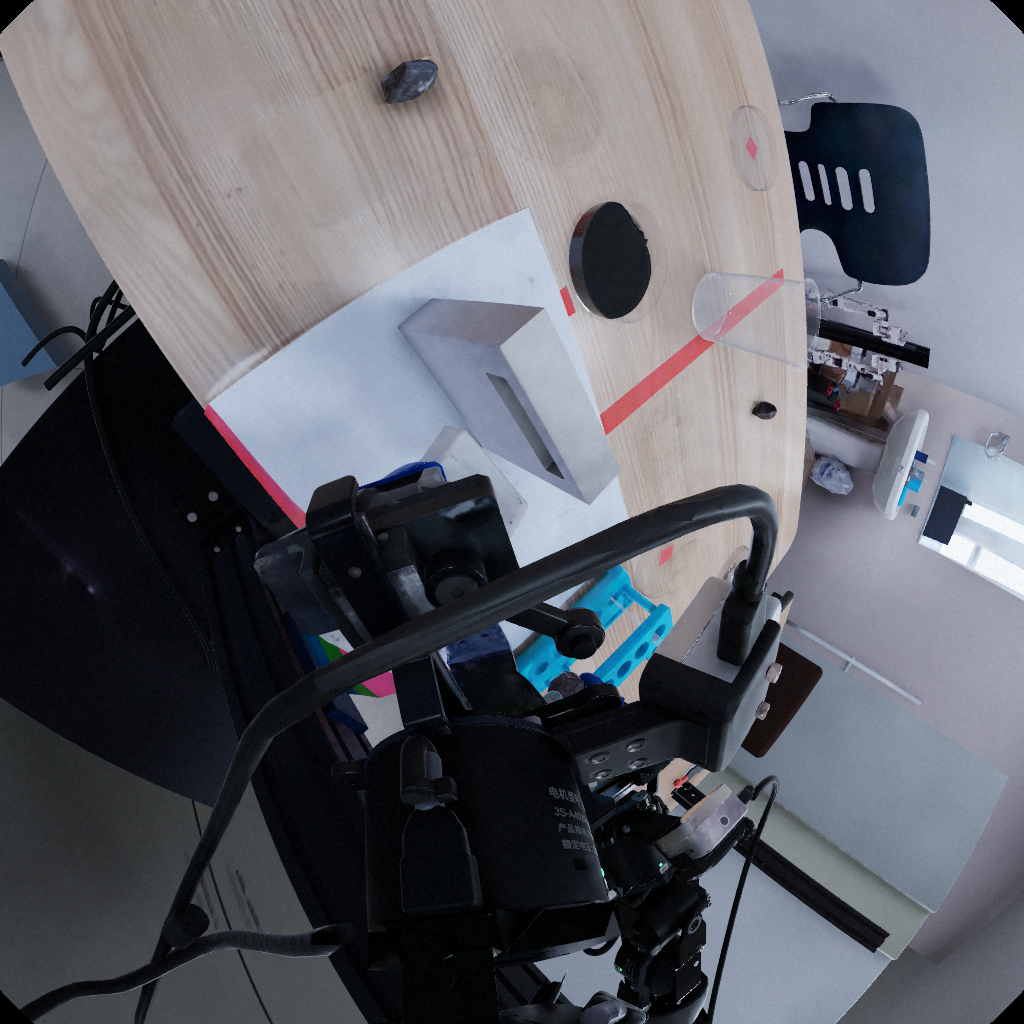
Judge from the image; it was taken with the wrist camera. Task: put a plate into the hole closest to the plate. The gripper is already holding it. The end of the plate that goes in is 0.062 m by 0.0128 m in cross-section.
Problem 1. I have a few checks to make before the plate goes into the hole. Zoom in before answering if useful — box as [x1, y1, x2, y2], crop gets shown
[420, 330, 620, 530]
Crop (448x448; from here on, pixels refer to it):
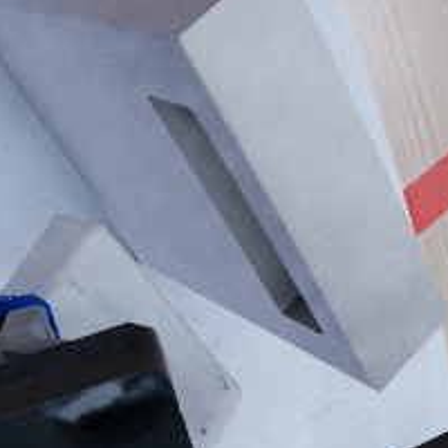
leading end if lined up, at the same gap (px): (168, 295)
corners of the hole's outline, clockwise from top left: (144, 93), (191, 108), (326, 337), (281, 314)
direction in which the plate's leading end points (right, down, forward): [0.51, -0.82, 0.27]
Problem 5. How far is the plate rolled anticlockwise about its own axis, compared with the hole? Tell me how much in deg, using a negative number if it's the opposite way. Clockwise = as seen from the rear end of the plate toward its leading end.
-1
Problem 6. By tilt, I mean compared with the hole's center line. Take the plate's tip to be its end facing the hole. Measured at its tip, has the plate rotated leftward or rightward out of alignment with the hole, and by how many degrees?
Leftward, 11°
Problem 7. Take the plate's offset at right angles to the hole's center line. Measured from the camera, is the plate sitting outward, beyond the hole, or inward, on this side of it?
Outward
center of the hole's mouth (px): (241, 222)
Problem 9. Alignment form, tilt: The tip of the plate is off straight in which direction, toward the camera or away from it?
The tip is off straight by 7° away from the camera.
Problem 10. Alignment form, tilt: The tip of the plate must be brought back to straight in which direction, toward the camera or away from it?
The tip must be brought back 7° toward the camera.
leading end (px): (161, 306)
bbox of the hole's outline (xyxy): [144, 93, 326, 337]
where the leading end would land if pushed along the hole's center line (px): (231, 236)
